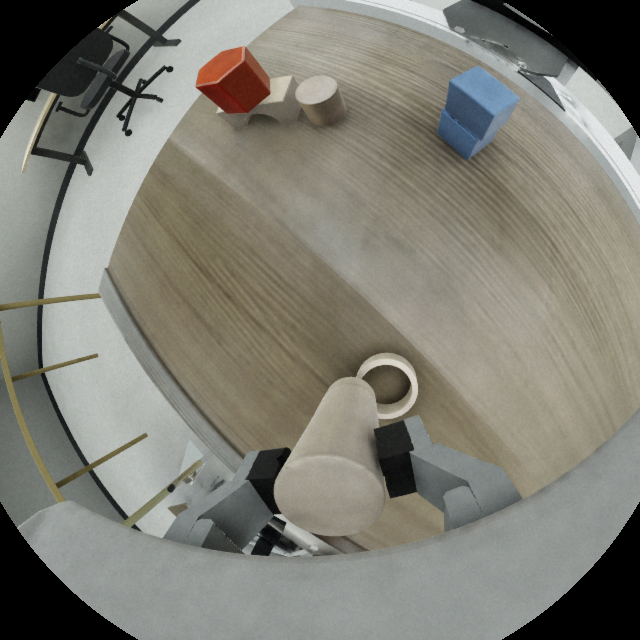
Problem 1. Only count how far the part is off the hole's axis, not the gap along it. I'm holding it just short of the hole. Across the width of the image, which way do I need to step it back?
To the right.

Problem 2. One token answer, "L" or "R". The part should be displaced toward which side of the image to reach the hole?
R

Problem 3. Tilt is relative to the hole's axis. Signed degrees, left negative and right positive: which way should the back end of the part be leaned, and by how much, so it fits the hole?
-5°

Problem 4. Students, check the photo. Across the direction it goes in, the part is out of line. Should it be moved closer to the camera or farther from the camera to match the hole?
Closer

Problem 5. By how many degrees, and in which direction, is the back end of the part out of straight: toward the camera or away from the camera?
10°, toward the camera
